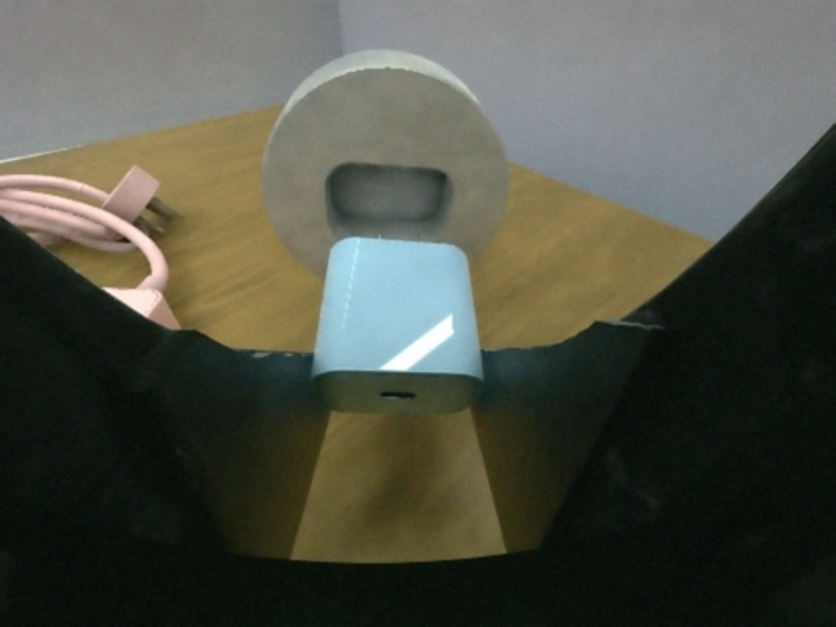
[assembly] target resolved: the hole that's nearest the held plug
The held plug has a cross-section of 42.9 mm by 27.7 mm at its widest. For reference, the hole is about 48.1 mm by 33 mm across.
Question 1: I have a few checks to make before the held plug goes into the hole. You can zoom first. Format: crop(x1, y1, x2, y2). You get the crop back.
crop(210, 60, 640, 490)
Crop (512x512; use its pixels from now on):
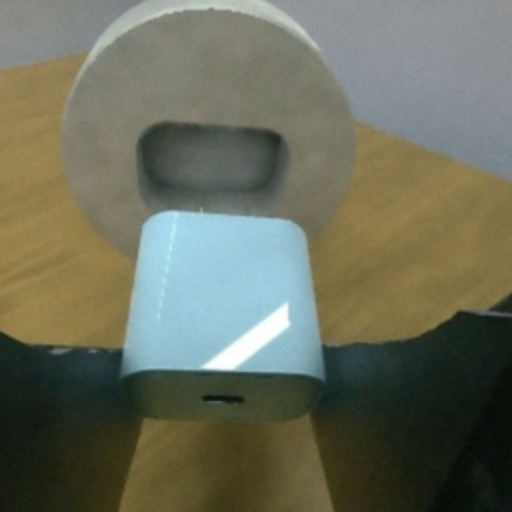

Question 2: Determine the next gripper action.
Tilt the held plug's rear end 4 degrees right and 10 degrees to the near side, pivoting on its leading end. Shift the held plug 2.2 mm left. Then slide it straight in.

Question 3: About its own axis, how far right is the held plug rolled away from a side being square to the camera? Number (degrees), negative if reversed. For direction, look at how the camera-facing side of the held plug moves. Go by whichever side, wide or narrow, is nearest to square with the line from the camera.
5

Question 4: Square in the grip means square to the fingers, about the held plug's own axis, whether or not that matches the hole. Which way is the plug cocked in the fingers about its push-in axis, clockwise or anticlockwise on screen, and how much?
clockwise, 6°

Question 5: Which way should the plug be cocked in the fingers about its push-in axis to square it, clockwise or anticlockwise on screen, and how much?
anticlockwise, 6°
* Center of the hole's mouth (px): (213, 175)
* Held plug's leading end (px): (224, 210)
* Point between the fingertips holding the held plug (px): (224, 340)
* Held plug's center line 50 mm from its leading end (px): (223, 364)
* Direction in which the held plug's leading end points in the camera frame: [-0.03, -0.82, 0.57]
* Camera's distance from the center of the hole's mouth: 14.7 cm
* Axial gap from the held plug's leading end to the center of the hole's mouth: 19.6 mm
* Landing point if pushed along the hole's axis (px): (220, 176)
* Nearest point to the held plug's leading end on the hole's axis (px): (216, 209)
